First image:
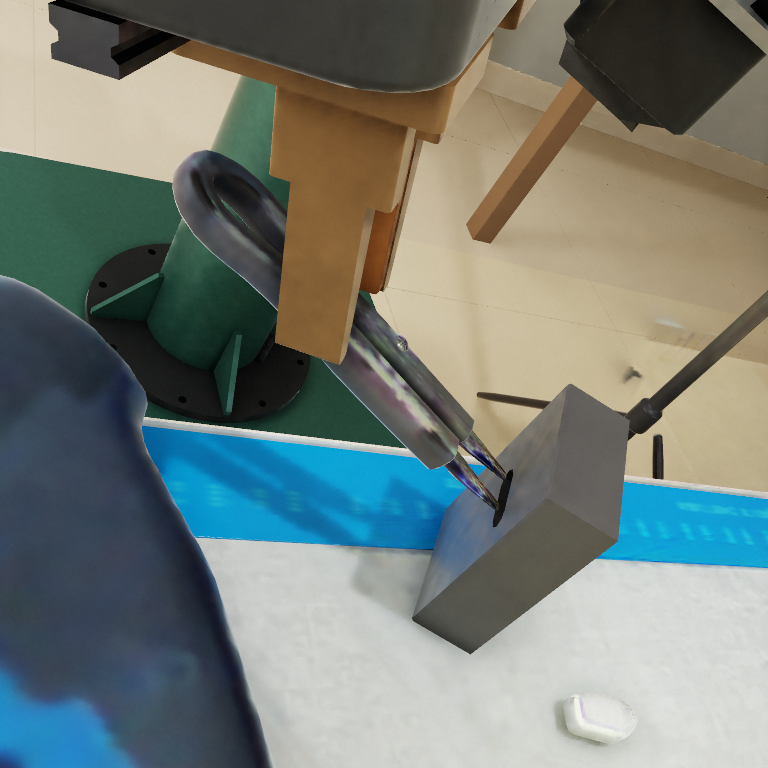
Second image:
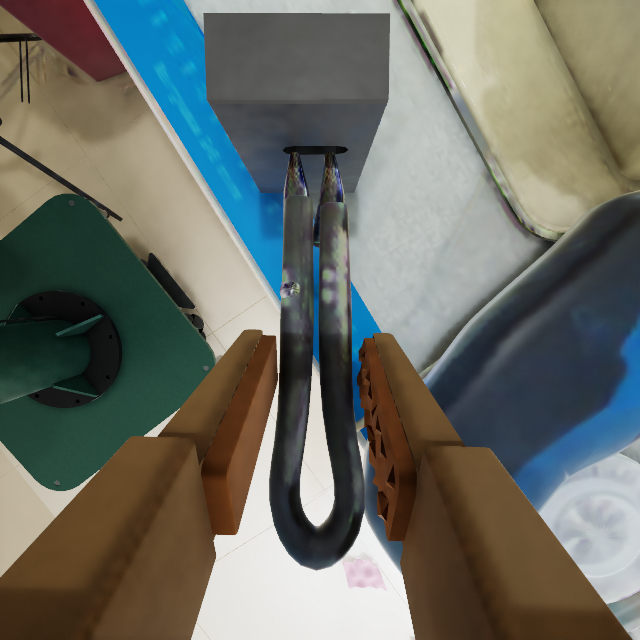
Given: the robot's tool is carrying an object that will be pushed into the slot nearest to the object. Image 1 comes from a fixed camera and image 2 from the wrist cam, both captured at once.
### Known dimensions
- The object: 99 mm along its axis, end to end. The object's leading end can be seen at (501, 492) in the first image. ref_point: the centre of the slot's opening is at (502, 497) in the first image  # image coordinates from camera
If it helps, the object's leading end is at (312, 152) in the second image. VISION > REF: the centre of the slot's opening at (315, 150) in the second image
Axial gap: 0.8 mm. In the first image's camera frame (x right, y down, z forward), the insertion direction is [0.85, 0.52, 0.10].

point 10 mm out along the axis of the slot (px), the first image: (466, 475)
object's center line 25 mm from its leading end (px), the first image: (432, 418)
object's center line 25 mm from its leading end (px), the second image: (312, 233)
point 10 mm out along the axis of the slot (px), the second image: (315, 187)
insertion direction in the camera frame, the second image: [0.00, -1.00, -0.09]
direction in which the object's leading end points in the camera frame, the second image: [-0.01, -0.97, 0.23]
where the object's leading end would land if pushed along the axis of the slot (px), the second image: (312, 149)
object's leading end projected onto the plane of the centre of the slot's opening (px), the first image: (504, 494)
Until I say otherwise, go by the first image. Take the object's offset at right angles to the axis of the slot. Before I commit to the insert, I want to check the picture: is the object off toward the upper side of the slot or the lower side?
It's off toward the upper side in the picture.
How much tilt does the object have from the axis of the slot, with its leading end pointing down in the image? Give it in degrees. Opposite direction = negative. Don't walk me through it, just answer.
14
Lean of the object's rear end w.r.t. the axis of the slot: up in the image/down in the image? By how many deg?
14 deg up
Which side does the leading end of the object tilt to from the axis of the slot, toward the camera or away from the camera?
away
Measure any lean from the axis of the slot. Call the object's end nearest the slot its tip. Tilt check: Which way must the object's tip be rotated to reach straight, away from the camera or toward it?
The tip must be rotated 13° toward the camera.
